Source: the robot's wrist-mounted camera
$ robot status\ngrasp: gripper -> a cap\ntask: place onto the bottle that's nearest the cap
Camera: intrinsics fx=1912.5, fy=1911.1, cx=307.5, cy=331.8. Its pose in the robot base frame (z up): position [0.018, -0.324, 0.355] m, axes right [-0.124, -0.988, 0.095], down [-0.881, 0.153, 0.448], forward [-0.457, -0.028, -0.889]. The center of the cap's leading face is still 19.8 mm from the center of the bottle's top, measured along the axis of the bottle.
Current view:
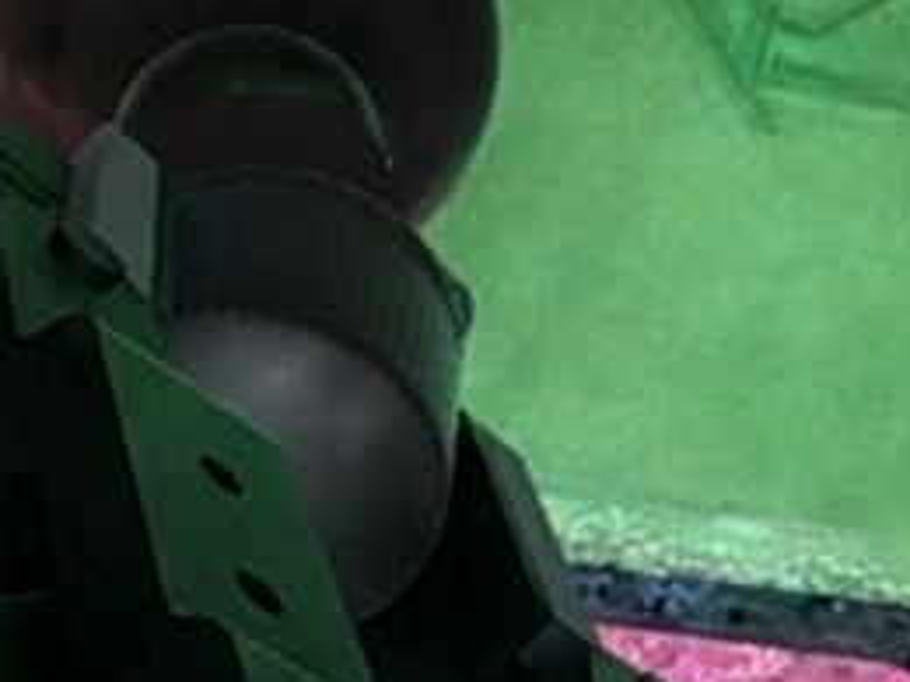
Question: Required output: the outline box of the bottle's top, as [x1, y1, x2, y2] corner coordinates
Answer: [110, 91, 405, 364]
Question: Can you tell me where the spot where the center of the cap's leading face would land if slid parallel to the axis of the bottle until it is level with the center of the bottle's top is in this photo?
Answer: (255, 239)
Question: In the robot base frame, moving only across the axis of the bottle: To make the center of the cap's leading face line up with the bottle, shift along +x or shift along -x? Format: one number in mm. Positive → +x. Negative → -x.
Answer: 0.6
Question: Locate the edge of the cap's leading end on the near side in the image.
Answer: (238, 160)
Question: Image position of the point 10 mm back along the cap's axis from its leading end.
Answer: (257, 398)
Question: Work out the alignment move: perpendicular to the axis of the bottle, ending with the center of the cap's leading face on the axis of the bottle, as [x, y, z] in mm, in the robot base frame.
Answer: [0.6, -0.4, 0.0]
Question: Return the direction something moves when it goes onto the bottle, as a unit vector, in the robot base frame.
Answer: [0.00, 0.00, -1.00]
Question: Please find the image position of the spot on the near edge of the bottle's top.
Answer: (233, 93)
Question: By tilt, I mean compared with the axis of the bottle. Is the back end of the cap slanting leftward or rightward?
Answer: It slants leftward.
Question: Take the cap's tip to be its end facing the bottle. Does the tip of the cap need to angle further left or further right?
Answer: Further left
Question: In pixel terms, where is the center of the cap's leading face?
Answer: (271, 332)
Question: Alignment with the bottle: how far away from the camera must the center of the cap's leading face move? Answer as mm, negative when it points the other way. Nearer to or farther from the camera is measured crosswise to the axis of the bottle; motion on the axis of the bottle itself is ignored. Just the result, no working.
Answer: -0.6
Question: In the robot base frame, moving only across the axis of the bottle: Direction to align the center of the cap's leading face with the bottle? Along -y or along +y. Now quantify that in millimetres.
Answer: -y, 0.4 mm
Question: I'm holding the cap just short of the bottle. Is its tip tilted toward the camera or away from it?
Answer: Toward the camera.
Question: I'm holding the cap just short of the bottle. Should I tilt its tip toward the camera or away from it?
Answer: Away from the camera.
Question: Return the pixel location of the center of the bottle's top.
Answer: (258, 232)
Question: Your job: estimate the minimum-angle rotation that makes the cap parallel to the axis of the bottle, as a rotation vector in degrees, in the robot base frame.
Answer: [12, 4, 0]
